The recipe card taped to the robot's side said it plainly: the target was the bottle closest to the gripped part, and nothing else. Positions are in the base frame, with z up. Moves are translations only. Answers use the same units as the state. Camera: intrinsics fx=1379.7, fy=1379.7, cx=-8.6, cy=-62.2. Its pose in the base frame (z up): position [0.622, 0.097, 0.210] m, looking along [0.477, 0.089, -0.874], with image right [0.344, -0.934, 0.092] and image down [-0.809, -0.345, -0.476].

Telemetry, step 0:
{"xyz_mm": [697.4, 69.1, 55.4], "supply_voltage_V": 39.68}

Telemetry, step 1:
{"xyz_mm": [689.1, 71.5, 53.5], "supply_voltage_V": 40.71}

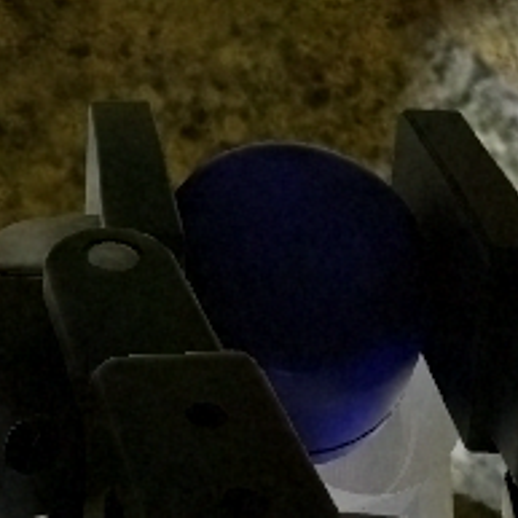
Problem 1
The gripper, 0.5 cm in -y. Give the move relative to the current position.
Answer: [0.0, -5.0, 0.0]
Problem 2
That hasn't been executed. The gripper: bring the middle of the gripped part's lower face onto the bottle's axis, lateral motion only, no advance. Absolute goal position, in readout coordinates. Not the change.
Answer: [689.8, 59.5, 53.5]
